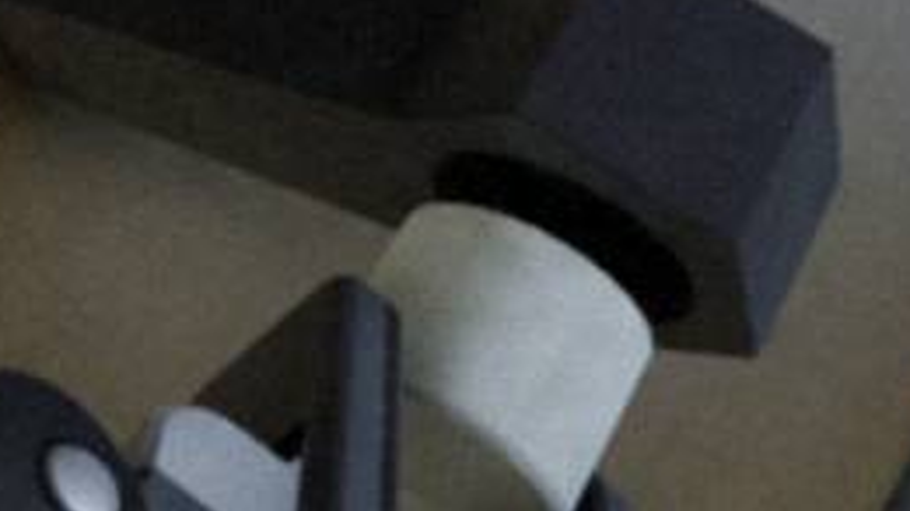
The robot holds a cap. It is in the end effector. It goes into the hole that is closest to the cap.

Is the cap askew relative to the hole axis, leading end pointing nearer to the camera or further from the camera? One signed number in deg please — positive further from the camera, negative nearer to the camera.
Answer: +4
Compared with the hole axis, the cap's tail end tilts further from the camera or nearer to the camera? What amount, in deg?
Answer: Nearer, 4°
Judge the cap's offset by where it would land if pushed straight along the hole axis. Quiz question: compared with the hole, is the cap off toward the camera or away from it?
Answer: Toward it
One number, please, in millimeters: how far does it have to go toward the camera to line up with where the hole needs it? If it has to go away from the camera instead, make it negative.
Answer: -8.7 mm
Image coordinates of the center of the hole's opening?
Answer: (559, 241)
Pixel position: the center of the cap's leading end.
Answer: (524, 291)
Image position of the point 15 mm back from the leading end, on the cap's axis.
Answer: (449, 426)
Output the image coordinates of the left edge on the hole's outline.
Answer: (432, 170)
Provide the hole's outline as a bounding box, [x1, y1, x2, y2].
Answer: [432, 152, 695, 324]
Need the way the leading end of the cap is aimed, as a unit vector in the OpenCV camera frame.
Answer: [0.47, -0.73, 0.49]
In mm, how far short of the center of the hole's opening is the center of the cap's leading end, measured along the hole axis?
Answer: 9.7 mm
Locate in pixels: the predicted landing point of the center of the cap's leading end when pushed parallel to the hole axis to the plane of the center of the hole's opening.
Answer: (570, 208)
